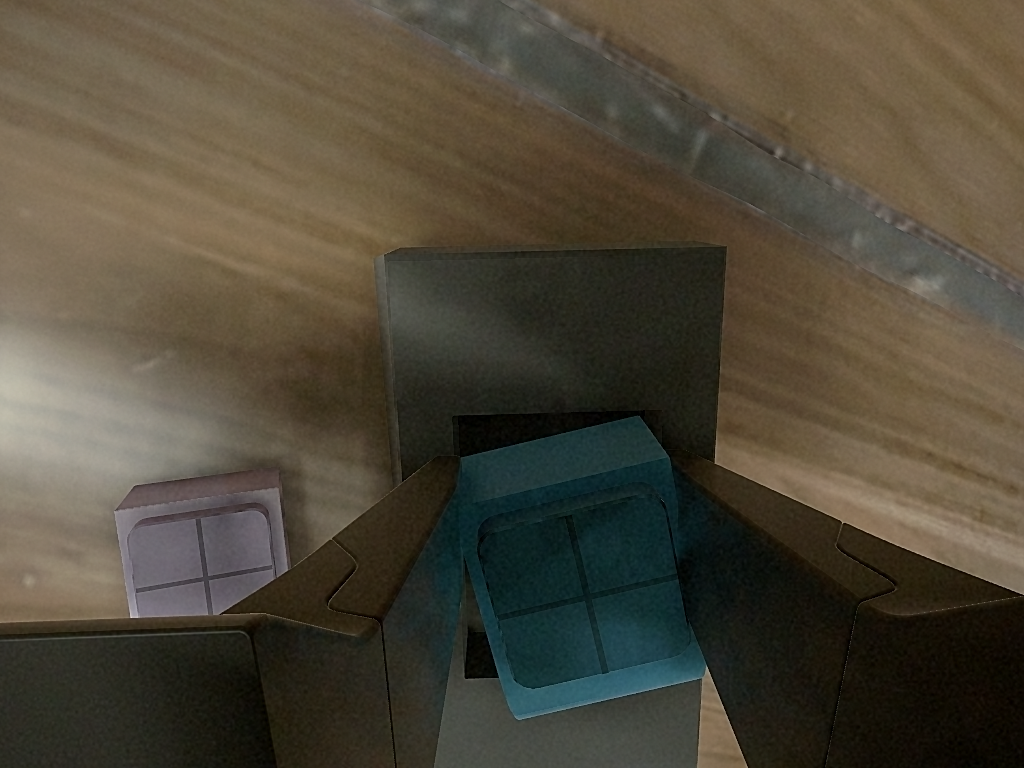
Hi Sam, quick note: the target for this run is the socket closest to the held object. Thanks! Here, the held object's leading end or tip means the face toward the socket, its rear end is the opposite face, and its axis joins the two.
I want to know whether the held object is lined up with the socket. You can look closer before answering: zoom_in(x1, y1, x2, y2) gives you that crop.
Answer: zoom_in(280, 260, 770, 750)
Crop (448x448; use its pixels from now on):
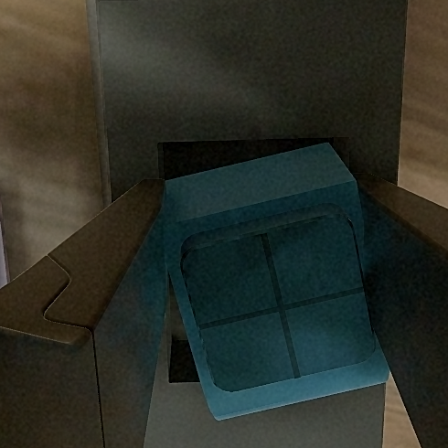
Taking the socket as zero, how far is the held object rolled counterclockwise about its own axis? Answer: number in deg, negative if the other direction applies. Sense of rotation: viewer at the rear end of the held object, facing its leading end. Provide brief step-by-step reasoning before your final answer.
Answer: Across its leading end, its midline runs from (191, 292) to (351, 255)
Matched to the socket, that would run from (189, 277) to (352, 270)
So it's rolled about 12° counterclockwise
=> 12
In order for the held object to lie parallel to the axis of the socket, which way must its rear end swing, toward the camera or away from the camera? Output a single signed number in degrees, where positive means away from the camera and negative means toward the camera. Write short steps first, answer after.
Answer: Leading end at (271, 274)
20 mm back along its center line: (287, 337)
If it were straight, that would be at (285, 336)
The difference has a component of 1.4 px away from the camera
At about 5.39 px/mm, that's 1.4 / 5.39 = 0.3 mm
Its rear end leans asin(0.3 / 20) = 1° that way, so its leading end points toward the camera
=> -1
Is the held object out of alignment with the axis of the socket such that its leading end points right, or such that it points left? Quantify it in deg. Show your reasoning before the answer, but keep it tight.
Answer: Leading end at (271, 274)
20 mm back along its center line: (287, 337)
If it were straight, that would be at (285, 336)
The difference has a component of 2.1 px right
At about 6.18 px/mm, that's 2.1 / 6.18 = 0.3 mm
Its rear end leans asin(0.3 / 20) = 1° that way, so its leading end points left
=> 1 degree left
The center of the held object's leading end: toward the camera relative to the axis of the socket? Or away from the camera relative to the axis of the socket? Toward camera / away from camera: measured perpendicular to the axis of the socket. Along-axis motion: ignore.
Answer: away
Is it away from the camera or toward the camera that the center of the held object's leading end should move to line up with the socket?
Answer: toward
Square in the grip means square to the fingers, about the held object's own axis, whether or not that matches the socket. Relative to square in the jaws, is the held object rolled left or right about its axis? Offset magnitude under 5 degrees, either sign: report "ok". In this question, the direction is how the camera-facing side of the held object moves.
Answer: left
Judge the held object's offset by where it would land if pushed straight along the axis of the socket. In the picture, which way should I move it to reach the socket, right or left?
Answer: left
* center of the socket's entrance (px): (254, 266)
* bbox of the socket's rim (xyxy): [157, 137, 350, 383]
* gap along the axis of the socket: 1.0 mm
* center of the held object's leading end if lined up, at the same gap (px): (255, 269)
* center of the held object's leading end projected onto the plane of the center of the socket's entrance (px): (270, 271)
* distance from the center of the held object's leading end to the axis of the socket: 3.3 mm
